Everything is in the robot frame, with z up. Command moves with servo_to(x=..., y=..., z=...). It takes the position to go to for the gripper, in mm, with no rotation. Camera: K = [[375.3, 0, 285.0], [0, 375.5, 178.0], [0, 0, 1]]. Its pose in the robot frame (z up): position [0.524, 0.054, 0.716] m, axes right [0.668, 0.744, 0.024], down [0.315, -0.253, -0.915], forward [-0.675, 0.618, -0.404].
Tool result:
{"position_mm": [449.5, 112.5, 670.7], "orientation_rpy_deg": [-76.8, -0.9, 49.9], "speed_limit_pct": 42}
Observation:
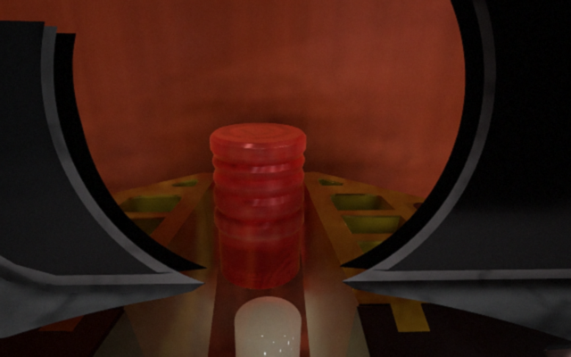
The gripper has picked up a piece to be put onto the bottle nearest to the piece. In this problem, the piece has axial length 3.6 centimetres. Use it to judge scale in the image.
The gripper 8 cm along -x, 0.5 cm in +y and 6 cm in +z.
servo_to(x=369.5, y=117.5, z=730.7)
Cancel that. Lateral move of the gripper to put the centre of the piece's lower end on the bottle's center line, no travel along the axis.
servo_to(x=452.9, y=112.3, z=670.7)
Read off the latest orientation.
[-76.8, -0.9, 49.9]
